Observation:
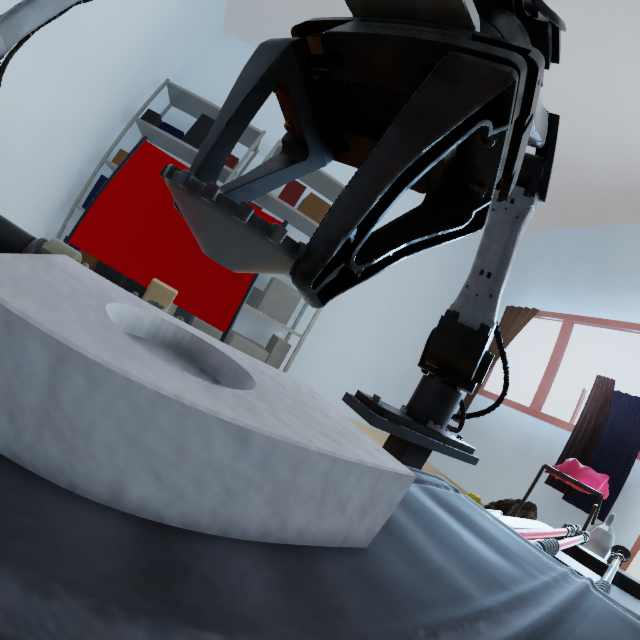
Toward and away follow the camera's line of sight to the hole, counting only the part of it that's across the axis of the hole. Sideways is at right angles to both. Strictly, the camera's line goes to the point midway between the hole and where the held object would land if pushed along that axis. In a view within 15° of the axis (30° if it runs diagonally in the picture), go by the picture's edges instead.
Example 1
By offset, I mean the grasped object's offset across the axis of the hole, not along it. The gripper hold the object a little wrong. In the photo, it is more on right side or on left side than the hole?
Left side

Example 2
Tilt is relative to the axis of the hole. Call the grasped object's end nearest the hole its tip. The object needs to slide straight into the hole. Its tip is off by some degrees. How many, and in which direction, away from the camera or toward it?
9 degrees, away from the camera.
